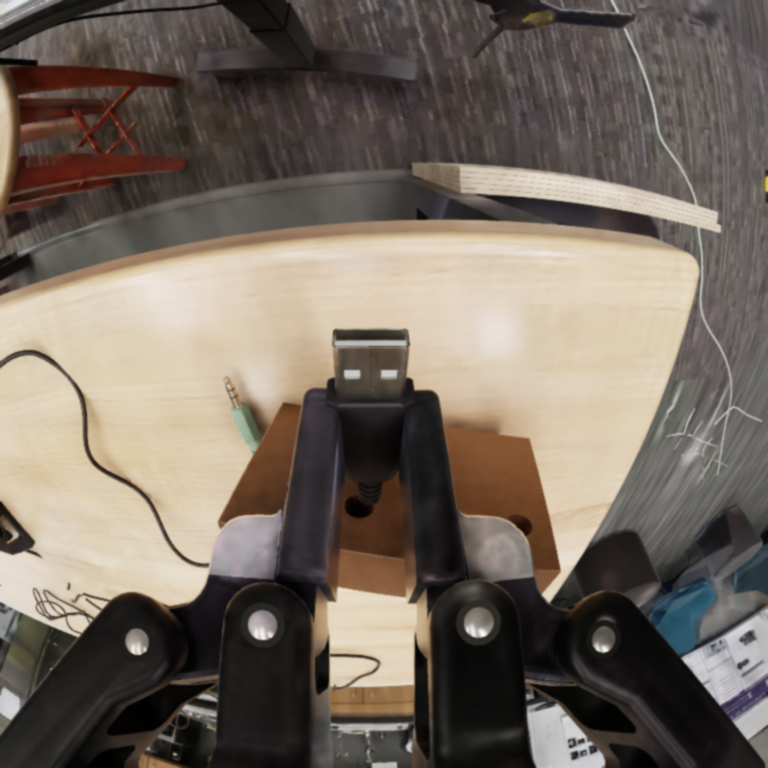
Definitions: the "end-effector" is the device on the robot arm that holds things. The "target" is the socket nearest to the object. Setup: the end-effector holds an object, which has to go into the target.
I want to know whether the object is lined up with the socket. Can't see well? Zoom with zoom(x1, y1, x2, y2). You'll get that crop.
zoom(250, 370, 480, 600)
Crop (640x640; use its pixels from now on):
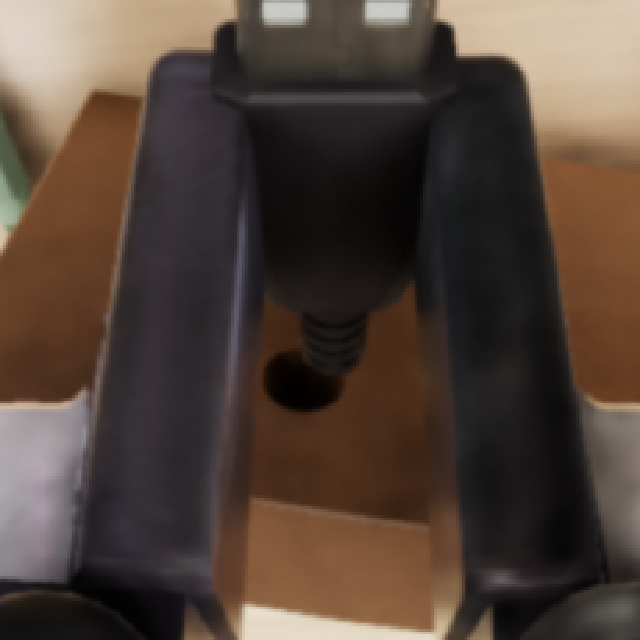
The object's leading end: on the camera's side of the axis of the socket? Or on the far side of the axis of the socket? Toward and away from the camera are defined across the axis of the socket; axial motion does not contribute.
Camera's side
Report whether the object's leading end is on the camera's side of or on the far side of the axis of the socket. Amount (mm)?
5.9 mm to the camera's side
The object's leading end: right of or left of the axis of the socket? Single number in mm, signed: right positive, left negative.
2.8
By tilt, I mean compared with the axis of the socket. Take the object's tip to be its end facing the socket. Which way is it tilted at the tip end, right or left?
right
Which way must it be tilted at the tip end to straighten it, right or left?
left
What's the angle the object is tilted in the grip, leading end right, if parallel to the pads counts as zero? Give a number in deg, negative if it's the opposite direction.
0
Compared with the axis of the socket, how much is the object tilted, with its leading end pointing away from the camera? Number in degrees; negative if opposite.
16
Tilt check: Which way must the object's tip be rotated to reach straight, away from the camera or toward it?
The tip must be rotated 16° toward the camera.
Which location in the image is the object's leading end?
(333, 348)
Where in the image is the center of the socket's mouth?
(303, 379)
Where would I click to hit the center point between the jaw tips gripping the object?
(335, 122)
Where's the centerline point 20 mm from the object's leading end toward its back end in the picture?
(333, 248)
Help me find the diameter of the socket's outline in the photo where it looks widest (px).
83
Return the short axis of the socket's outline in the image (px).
63
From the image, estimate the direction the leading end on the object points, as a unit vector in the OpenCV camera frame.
[-0.03, 0.66, 0.75]
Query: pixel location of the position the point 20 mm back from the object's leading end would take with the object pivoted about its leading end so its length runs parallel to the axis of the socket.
(350, 200)
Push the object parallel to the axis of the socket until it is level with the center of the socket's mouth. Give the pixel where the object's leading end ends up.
(325, 423)
